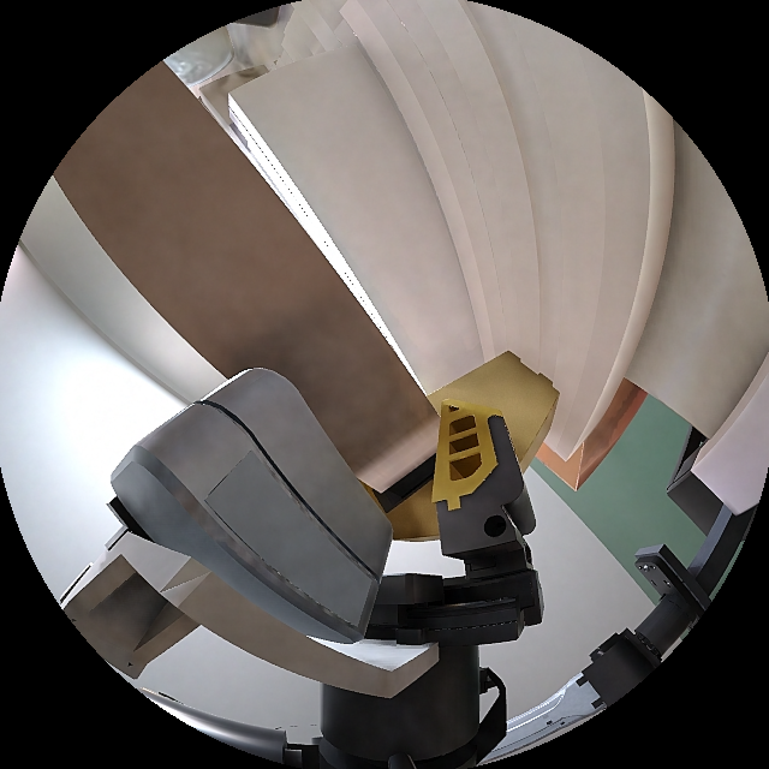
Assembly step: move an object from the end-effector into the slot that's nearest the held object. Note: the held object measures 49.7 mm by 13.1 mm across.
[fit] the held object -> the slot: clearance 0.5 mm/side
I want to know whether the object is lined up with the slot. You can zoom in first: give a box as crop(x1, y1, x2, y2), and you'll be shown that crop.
crop(50, 140, 510, 600)
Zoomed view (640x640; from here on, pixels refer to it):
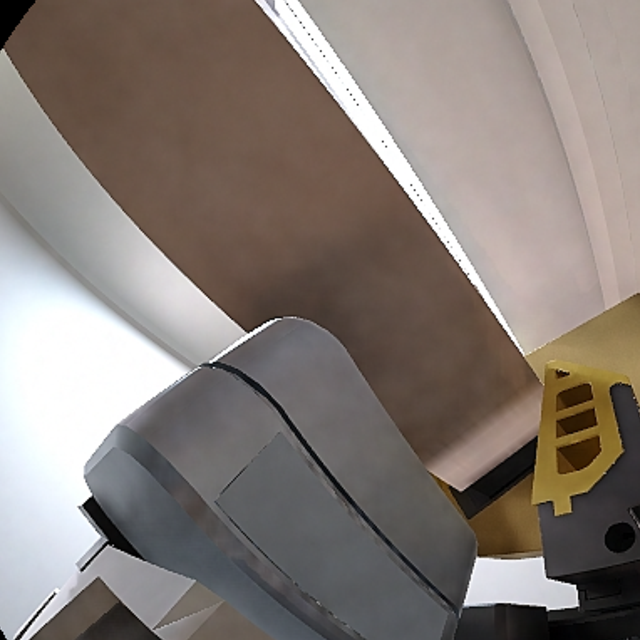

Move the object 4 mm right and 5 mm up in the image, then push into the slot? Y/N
No. That move goes the wrong way. Tilt the object's back end 7 degrees right and 9 degrees down in the image, pivoting on its leading end. Twist it 2 degrees counterclockwise, as seen from its back end. Shift the object 4 mm right and 5 mm down in the image. Then push it straight in.

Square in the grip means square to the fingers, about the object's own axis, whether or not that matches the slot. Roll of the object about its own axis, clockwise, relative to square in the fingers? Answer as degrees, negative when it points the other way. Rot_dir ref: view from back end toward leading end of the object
-26

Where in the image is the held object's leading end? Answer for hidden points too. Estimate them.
(504, 443)

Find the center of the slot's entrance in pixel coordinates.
(518, 457)

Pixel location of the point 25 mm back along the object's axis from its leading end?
(473, 413)

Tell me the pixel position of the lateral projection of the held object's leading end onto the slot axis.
(515, 454)

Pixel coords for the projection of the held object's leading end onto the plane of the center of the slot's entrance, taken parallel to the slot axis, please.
(507, 446)

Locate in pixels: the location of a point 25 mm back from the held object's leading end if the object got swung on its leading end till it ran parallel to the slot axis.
(480, 421)
